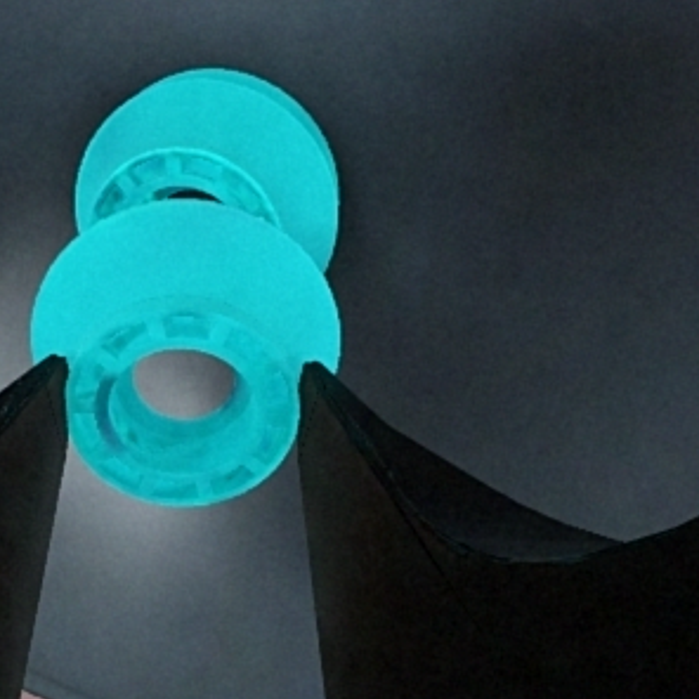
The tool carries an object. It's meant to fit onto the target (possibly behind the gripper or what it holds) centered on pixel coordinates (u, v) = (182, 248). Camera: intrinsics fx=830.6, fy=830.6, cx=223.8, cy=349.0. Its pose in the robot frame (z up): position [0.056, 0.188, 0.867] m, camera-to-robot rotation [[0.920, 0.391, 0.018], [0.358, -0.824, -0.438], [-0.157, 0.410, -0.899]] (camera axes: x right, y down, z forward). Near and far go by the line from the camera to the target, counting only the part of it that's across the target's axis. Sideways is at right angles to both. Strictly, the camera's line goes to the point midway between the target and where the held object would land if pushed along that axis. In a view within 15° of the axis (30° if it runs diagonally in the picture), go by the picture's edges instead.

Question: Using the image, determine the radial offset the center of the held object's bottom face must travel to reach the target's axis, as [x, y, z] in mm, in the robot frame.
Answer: [-8.8, 14.7, 0.0]

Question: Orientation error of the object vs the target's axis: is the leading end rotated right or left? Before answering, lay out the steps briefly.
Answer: Leading end at (186, 346)
20 mm back along its center line: (182, 397)
If it were straight, that would be at (164, 390)
The difference has a component of 19.6 px right
At about 5.43 px/mm, that's 19.6 / 5.43 = 3.6 mm
Its back end leans asin(3.6 / 20) = 10° that way, so its leading end points left
Answer: Left

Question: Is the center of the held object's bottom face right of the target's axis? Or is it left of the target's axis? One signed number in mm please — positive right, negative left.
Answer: 10.6

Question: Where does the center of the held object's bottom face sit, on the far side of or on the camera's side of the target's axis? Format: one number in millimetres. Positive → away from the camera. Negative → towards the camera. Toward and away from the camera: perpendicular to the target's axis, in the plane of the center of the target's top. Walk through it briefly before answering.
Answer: Leading end at (186, 346), target at (182, 248)
Gap along the axis ≈ 11.9 mm
Pushed straight on, it lands at (197, 323)
Its miss has a component of 58.1 px away from the camera
Scale that way ≈ 4.3 px/mm
Offset = 58.1 / 4.3 = 13.5 mm
Answer: 13.5

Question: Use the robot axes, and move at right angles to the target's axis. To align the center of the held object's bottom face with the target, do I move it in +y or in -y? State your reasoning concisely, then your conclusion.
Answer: Move right ≈ -10.6 mm, along [0.99, -0.13, 0.00]
Move away from the camera ≈ -13.5 mm, along [-0.13, -0.99, 0.00]
y: -10.6 × -0.13 + -13.5 × -0.99 = 14.7 mm
Answer: +y
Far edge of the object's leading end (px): (122, 456)
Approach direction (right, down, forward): [0.16, -0.41, 0.90]
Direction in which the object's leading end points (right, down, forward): [-0.01, -0.48, 0.88]
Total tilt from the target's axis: 10°
